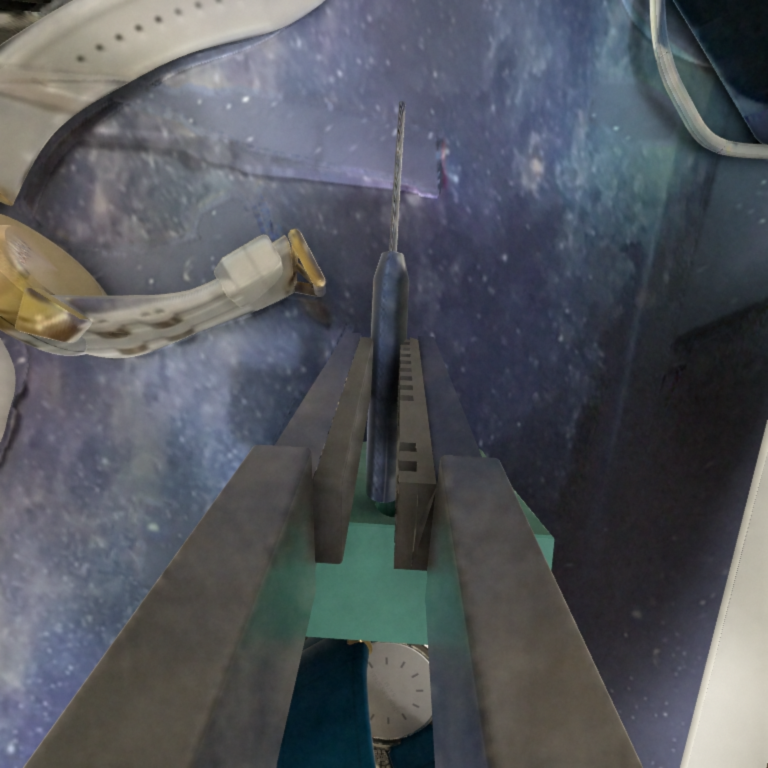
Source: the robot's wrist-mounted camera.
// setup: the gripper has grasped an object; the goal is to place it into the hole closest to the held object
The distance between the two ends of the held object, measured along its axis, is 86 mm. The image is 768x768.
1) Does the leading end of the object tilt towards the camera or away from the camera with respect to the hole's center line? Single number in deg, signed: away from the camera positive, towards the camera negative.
0.7

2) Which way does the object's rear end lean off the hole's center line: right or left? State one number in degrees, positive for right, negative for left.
-0.8

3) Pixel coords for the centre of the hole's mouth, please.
(394, 505)

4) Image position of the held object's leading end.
(383, 494)

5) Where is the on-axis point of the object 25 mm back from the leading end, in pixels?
(387, 387)

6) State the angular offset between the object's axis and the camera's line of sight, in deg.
68.8

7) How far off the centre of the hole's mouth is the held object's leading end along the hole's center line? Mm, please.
2 mm

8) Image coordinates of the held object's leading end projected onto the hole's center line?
(395, 495)

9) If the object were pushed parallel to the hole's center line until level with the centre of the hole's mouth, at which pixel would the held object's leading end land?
(382, 504)
